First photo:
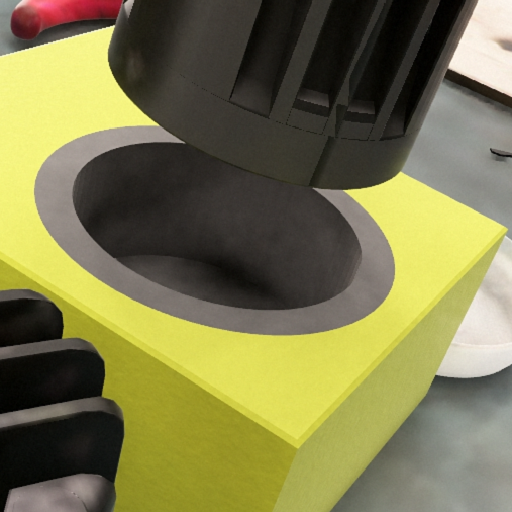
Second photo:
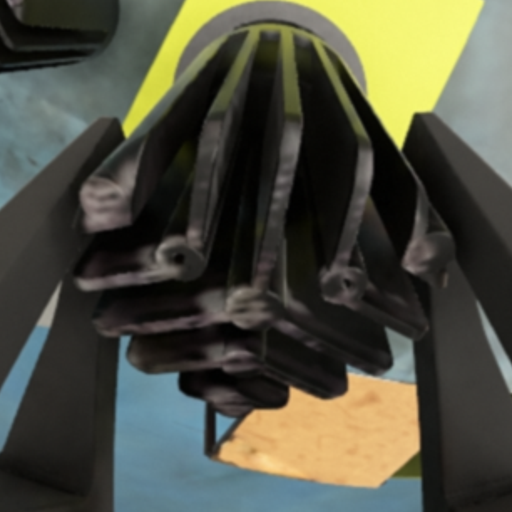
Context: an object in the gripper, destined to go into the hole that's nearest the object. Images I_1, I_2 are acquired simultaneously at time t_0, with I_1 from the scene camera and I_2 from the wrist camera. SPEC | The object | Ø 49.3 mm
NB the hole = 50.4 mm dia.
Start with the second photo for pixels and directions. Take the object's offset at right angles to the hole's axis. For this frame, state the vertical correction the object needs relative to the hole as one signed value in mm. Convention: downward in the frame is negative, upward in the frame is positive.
+0.9 mm
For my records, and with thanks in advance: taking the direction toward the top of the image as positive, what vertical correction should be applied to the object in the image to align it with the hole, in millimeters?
+0.9 mm
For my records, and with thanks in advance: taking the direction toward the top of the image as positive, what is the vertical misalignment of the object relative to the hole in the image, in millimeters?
-0.9 mm
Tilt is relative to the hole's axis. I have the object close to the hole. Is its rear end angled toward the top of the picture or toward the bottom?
Bottom
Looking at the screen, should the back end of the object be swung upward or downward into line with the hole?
upward
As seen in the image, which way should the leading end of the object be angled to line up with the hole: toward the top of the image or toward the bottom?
bottom
